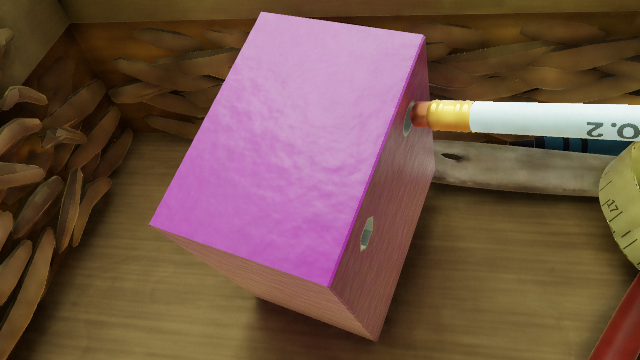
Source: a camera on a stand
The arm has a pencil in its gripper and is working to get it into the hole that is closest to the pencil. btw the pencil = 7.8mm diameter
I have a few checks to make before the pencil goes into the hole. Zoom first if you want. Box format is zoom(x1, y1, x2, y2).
zoom(360, 20, 520, 180)
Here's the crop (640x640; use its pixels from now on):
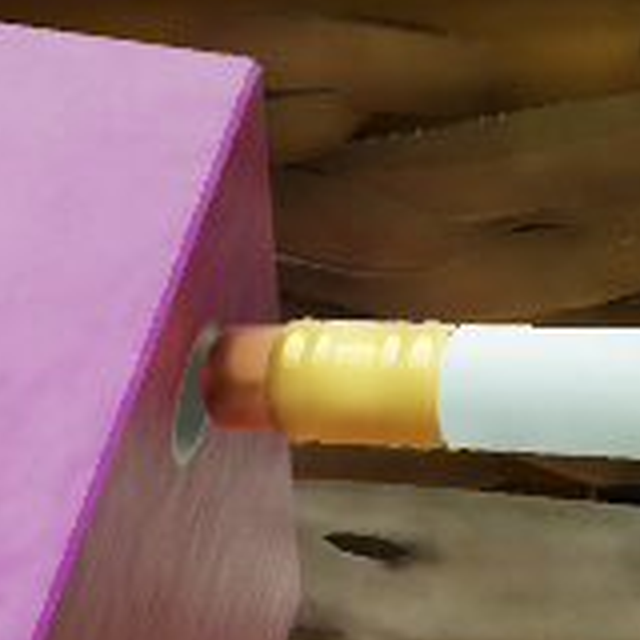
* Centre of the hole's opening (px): [196, 395]
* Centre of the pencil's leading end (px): [217, 377]
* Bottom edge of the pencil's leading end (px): [212, 428]
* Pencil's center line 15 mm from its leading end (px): [442, 386]
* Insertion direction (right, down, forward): [-0.90, -0.24, 0.36]
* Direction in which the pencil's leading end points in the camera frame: [-0.81, -0.11, 0.57]
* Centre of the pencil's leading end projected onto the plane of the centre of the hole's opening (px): [192, 372]
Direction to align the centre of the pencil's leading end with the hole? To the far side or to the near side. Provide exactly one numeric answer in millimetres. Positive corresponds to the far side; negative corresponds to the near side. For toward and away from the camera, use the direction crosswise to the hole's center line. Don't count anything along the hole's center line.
2.8
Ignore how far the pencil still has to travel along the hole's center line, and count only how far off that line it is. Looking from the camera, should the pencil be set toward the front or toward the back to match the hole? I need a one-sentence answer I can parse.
It should be set toward the back.
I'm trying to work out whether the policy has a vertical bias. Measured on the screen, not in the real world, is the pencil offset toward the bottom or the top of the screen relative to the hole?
Top
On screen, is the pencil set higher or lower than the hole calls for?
higher
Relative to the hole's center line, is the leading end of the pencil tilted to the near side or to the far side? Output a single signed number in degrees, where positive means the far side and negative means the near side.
13
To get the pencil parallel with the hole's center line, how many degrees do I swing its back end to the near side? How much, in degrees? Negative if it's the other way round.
-13
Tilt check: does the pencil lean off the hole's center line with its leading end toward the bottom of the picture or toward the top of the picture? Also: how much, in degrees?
8° down
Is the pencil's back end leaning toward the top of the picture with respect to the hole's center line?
Yes
